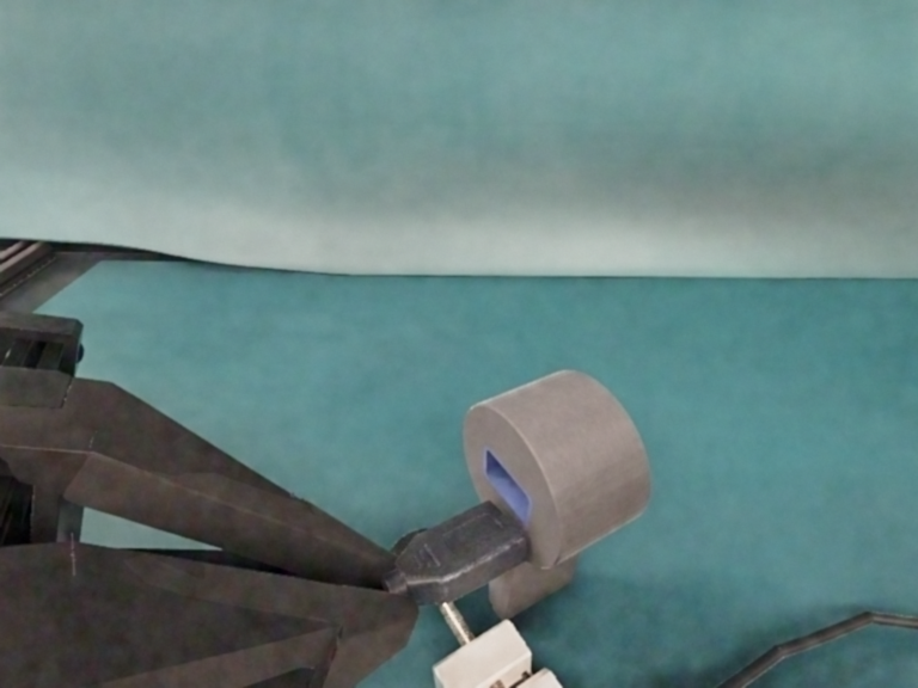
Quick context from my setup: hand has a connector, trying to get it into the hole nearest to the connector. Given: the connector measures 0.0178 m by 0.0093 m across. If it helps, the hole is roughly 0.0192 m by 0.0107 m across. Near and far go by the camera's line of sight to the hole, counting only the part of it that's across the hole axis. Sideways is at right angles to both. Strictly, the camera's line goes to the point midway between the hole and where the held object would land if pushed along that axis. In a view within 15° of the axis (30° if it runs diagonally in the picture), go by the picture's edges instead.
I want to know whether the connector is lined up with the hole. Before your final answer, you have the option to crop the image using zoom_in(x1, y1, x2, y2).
zoom_in(330, 380, 580, 630)
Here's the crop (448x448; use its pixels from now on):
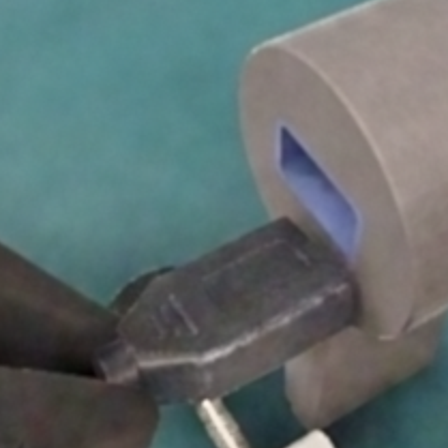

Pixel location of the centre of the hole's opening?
(315, 189)

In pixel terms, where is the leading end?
(320, 267)

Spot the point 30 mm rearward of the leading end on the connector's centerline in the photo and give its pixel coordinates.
(134, 364)

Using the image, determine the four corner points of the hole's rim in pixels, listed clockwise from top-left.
(281, 121), (358, 212), (351, 261), (278, 169)

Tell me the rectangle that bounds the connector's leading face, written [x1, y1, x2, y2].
[286, 209, 357, 328]

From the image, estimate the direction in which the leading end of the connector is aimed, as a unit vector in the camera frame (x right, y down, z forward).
[0.87, -0.30, 0.40]

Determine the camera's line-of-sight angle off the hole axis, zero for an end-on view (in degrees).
66.7°

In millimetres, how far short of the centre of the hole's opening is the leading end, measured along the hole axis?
2.2 mm

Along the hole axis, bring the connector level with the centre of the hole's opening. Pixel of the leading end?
(332, 260)

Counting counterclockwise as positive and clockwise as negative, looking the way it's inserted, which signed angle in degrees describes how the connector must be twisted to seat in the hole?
-13.0°

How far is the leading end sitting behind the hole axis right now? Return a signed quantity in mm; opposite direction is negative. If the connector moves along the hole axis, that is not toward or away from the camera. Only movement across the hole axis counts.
5.9

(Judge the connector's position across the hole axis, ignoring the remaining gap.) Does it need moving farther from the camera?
No.

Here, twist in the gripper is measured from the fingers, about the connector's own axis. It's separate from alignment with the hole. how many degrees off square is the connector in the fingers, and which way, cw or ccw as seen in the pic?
6.9° ccw
